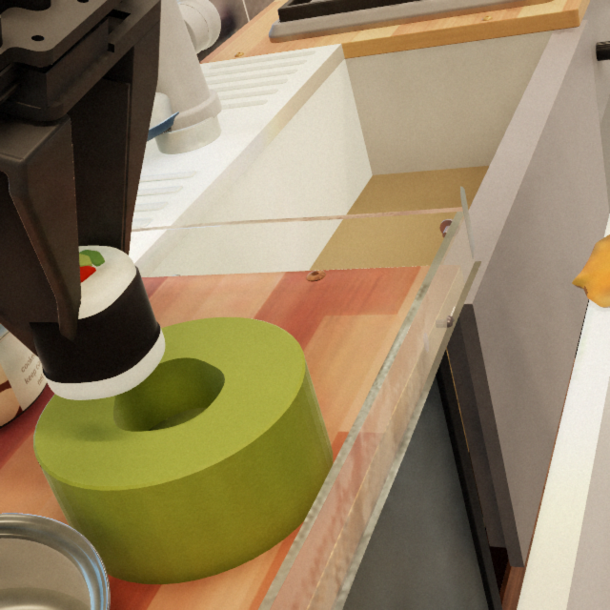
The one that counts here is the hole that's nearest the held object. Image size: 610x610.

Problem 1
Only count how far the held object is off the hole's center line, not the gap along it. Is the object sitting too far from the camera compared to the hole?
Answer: No
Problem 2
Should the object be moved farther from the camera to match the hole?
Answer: Yes
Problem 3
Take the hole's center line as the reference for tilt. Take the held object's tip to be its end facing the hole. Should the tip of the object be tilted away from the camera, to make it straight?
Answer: No
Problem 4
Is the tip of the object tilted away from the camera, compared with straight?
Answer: Yes
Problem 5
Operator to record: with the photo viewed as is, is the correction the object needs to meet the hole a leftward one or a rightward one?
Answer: Rightward
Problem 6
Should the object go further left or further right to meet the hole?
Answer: right
